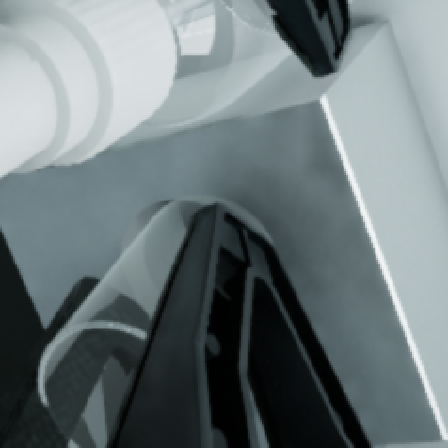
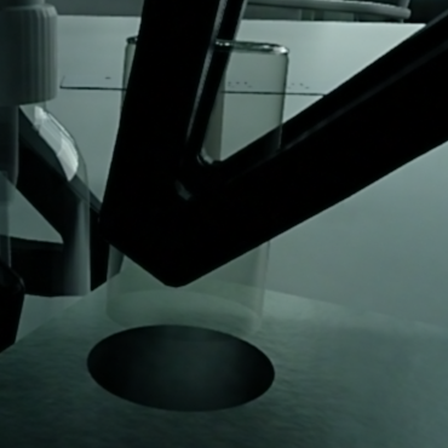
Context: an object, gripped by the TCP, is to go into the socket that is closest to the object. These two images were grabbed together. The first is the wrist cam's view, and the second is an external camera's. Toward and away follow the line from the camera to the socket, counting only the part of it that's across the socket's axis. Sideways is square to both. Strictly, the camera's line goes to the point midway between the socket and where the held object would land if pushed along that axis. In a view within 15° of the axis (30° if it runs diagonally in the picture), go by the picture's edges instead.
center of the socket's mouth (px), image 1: (190, 269)
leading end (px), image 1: (209, 260)
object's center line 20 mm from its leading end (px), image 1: (169, 321)
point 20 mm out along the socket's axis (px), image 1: (139, 331)
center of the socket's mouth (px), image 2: (180, 363)
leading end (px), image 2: (182, 313)
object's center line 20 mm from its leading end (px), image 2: (194, 184)
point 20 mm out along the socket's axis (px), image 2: (187, 233)
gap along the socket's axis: 4.5 mm
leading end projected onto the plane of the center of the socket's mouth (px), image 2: (181, 340)
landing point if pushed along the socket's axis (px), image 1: (219, 248)
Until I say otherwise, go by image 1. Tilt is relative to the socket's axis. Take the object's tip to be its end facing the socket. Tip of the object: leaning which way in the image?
Left
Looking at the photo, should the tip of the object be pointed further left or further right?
It should be pointed further right.
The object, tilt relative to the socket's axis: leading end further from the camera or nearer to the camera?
further
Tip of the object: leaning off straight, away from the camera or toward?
Away
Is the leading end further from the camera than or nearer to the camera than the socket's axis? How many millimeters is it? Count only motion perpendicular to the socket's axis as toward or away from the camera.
7.7 mm nearer
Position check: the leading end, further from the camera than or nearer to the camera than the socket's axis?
nearer
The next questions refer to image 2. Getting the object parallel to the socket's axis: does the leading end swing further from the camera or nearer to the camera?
further
